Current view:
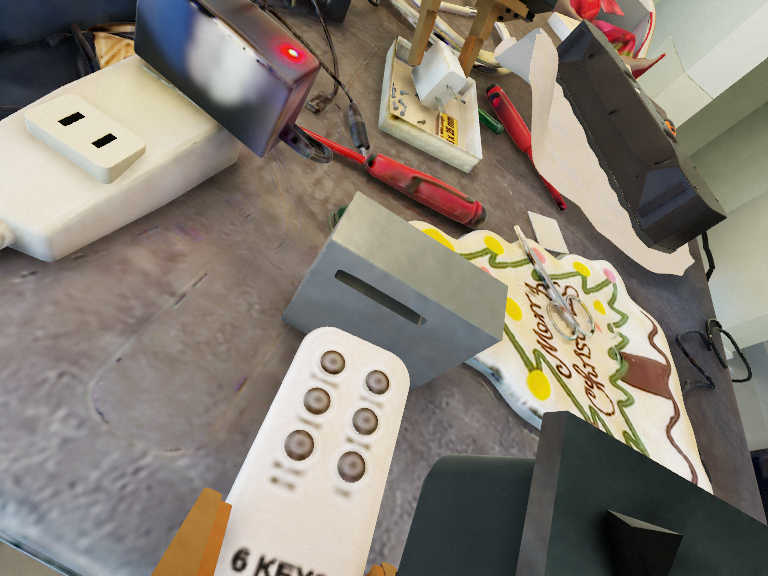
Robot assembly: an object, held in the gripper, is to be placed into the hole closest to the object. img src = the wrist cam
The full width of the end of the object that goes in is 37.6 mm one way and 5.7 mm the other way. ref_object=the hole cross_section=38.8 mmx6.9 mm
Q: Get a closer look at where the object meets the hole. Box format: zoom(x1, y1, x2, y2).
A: zoom(120, 156, 540, 576)
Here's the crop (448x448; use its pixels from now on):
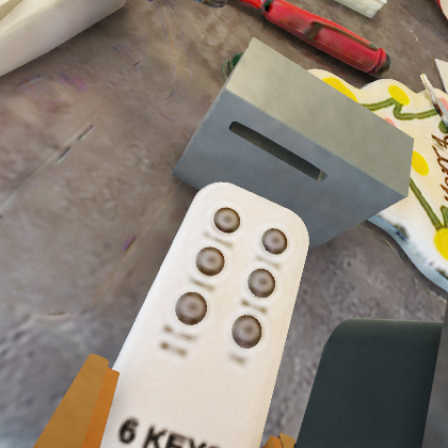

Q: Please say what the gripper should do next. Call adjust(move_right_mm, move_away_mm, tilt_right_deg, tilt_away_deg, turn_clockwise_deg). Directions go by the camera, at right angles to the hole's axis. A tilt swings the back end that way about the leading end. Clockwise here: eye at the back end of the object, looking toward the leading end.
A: adjust(0.5, 0.3, -1, 0, 7)
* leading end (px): (260, 199)
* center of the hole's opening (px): (279, 152)
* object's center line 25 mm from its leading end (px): (233, 272)
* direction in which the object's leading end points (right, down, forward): [0.26, -0.73, 0.63]
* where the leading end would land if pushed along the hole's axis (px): (278, 151)
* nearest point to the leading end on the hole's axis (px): (261, 200)
